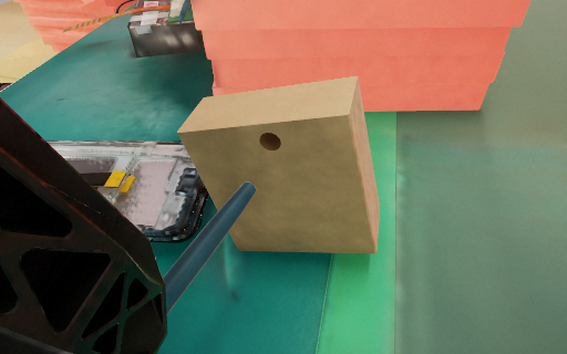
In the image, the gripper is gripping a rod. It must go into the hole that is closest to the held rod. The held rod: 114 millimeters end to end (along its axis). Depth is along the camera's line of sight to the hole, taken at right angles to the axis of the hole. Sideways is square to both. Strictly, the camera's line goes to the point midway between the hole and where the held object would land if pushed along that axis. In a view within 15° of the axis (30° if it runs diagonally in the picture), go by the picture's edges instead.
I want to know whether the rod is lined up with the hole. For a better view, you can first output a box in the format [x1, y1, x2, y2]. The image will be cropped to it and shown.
[140, 100, 300, 260]
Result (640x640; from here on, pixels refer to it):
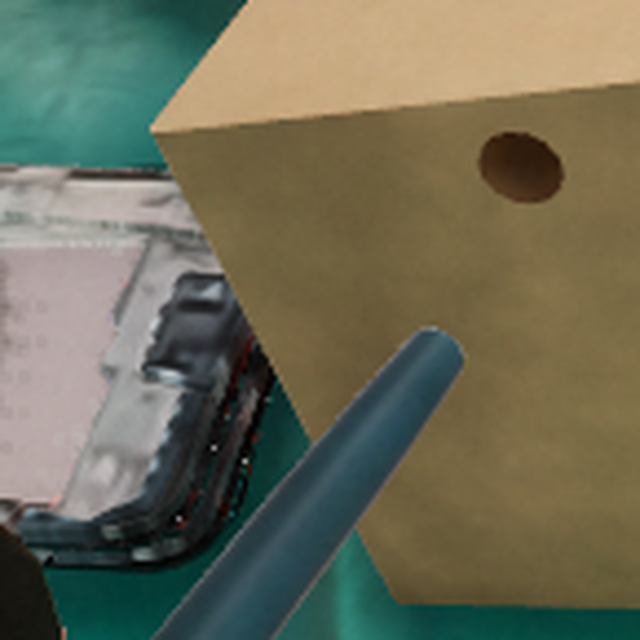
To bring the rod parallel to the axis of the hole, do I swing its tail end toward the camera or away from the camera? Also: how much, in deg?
Toward, 6 degrees
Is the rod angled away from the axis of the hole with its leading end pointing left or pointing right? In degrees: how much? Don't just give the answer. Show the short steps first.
Leading end at [443, 344]
20 mm back along its center line: [311, 514]
If it were straight, that would be at [362, 524]
The difference has a component of 51.0 px left
At about 13.41 px/mm, that's 51.0 / 13.41 = 3.8 mm
Its tail end leans asin(3.8 / 20) = 11° that way, so its leading end points right
So: Right, 11 degrees
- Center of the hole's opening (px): [520, 168]
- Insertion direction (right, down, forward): [0.24, -0.65, 0.72]
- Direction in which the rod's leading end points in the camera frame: [0.45, -0.63, 0.64]
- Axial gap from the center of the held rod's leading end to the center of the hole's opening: 25.0 mm
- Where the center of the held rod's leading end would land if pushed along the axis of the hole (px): [522, 169]
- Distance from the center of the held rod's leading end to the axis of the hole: 0.2 mm
